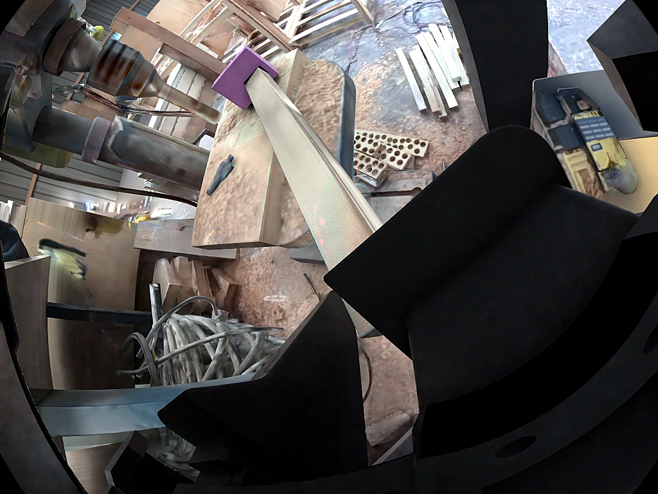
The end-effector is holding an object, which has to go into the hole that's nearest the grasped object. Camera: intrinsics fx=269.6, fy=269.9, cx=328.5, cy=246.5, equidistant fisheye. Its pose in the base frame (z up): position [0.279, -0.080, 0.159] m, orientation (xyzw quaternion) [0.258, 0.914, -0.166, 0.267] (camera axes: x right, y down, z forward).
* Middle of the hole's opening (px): (256, 78)
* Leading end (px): (256, 79)
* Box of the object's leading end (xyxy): [244, 67, 268, 91]
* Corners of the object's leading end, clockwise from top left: (257, 67), (268, 73), (254, 91), (244, 86)
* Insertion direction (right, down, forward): [-0.25, -0.76, 0.60]
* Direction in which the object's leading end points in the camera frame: [-0.37, -0.74, 0.56]
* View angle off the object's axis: 17°
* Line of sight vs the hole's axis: 15°
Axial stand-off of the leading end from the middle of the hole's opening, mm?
Unclear when looking along the axis: probably 0 to 28 mm. A look from the side would settle it.
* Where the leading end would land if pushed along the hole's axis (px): (256, 78)
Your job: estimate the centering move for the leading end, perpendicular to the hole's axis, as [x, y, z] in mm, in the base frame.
[-0.4, 0.0, -0.1]
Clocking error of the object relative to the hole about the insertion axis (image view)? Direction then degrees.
CCW 7 deg
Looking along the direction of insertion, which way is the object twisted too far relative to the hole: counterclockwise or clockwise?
counterclockwise
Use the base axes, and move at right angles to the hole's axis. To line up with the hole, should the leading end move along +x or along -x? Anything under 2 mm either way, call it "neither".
neither
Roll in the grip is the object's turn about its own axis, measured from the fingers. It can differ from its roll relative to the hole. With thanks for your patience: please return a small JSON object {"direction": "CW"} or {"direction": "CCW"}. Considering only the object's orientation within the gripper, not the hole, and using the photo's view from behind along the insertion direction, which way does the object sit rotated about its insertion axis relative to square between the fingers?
{"direction": "CCW"}
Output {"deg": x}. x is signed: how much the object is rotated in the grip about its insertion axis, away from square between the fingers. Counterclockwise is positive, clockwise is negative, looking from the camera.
{"deg": 7}
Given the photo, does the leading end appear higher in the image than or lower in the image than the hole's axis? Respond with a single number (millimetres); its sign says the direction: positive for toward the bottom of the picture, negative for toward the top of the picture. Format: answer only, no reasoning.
0.2
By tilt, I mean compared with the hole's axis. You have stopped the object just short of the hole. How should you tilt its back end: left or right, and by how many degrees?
Left, 7°
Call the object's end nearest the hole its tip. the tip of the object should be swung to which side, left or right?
right
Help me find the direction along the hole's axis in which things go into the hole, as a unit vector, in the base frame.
[0.00, -0.98, -0.21]
